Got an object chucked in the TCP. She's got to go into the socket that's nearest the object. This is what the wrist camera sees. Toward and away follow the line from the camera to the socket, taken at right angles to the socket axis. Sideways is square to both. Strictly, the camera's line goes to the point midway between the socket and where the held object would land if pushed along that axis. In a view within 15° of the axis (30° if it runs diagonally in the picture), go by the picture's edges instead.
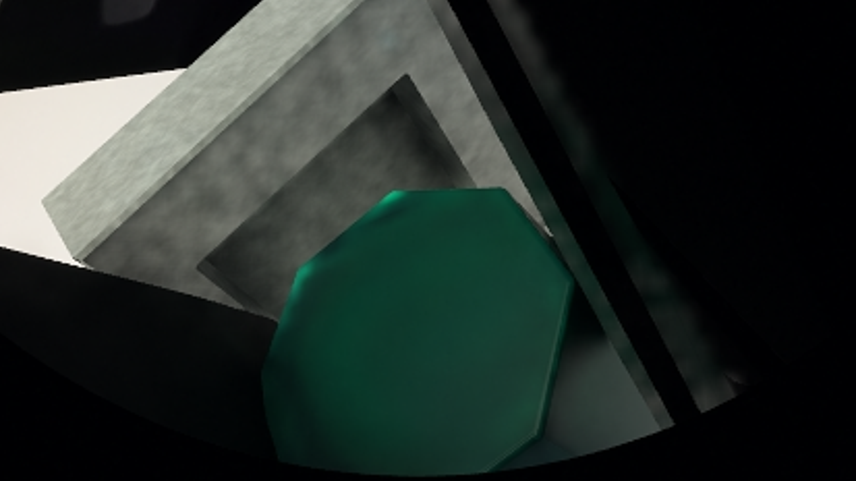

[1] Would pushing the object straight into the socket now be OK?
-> Not yet. Tilt the object's back end 14° toward the top of the picture and 3° further from the camera, pivoting on its leading end. Roll it 9° clockwise, as seen from its back end. Move the object 0.9 mm toward the bottom of the picture. Then push it straight in.
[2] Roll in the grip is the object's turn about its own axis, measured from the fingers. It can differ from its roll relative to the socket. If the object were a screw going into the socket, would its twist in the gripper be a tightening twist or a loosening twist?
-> It would be a loosening twist of 8 degrees.
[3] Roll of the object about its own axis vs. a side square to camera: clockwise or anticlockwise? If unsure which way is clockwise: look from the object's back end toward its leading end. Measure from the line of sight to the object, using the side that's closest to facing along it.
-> Anticlockwise
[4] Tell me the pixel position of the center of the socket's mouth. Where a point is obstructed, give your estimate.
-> (369, 244)
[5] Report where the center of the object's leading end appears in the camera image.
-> (428, 290)
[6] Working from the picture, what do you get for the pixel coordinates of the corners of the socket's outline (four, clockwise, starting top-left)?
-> (194, 268), (405, 68), (502, 226), (341, 385)
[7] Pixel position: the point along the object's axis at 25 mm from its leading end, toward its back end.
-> (508, 437)
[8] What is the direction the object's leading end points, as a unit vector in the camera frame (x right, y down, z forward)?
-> [-0.37, -0.62, 0.69]
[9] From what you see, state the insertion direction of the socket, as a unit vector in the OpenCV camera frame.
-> [-0.57, -0.48, 0.66]
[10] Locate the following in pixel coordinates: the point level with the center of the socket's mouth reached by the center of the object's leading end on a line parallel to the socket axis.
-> (372, 238)
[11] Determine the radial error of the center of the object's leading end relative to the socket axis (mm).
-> 1.0 mm
